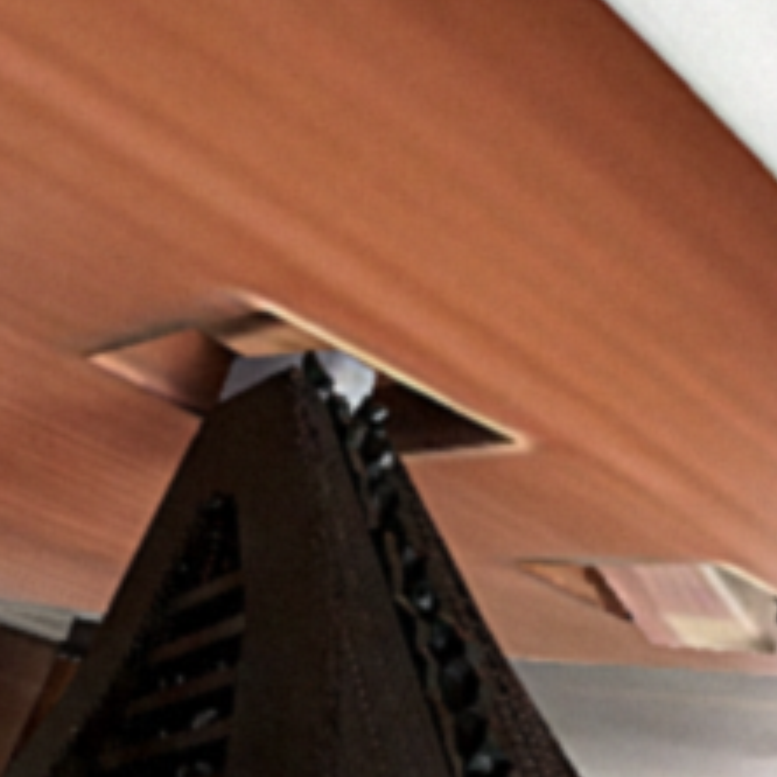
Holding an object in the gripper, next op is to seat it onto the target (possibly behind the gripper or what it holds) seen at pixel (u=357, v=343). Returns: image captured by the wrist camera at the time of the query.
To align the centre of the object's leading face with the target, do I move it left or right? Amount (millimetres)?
4.8 mm right
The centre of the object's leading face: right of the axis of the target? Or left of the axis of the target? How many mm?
4.8 mm left
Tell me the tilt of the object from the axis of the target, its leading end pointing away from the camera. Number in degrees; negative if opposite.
-3.9
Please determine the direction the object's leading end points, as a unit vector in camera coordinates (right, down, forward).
[0.32, -0.91, 0.25]
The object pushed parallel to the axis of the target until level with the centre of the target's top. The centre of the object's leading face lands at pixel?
(314, 331)
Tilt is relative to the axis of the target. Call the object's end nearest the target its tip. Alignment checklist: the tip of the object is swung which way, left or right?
right
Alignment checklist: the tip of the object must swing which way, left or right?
left
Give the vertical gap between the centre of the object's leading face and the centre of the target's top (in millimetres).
3.7
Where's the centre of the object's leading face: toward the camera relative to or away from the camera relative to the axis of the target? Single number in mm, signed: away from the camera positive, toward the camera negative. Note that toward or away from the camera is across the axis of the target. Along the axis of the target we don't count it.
-0.2
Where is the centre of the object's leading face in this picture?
(305, 363)
